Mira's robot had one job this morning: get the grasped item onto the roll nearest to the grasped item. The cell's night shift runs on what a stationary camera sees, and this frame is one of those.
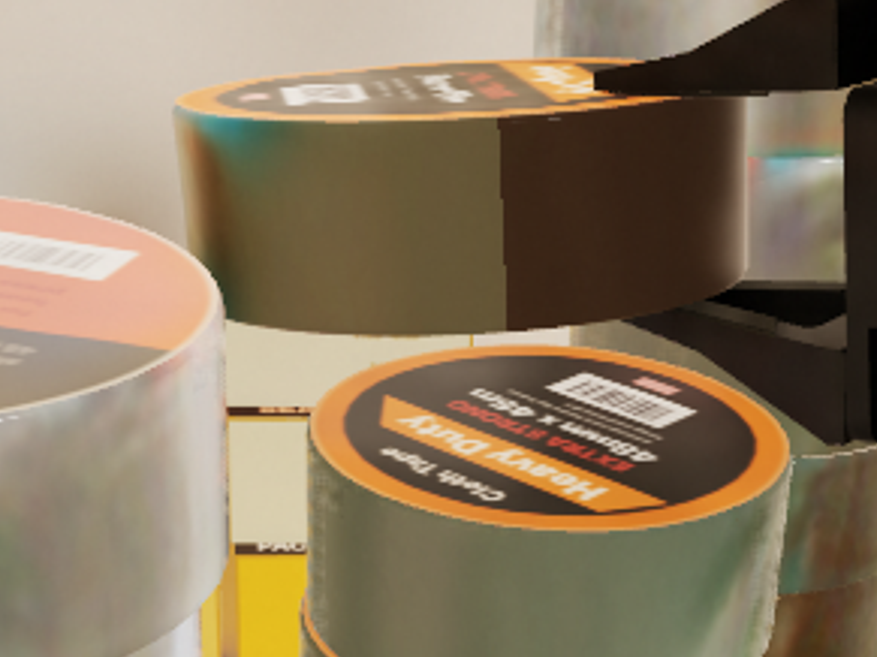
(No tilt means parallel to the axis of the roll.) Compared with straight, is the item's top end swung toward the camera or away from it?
The top end is swung away from the camera.
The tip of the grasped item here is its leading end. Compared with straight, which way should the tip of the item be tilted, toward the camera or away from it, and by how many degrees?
Away from the camera, 8°
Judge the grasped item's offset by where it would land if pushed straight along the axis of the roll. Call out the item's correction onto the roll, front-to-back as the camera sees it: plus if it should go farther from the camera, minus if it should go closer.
+17 mm
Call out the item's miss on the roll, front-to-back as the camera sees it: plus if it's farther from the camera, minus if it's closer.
-17 mm
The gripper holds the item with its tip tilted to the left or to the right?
The tip is tilted to the right.
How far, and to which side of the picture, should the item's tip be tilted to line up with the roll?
6° to the left
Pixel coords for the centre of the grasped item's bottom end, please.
(471, 280)
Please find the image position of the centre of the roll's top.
(550, 428)
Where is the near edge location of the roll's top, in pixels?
(550, 530)
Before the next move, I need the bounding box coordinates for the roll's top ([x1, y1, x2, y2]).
[308, 343, 789, 530]
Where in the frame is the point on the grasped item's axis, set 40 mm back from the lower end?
(461, 107)
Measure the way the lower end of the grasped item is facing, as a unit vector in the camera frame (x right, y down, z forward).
[0.03, 0.92, 0.40]
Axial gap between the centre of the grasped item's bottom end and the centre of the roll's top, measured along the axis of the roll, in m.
0.044 m
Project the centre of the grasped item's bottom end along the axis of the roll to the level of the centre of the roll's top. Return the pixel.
(465, 449)
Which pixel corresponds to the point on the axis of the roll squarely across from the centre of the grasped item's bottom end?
(560, 263)
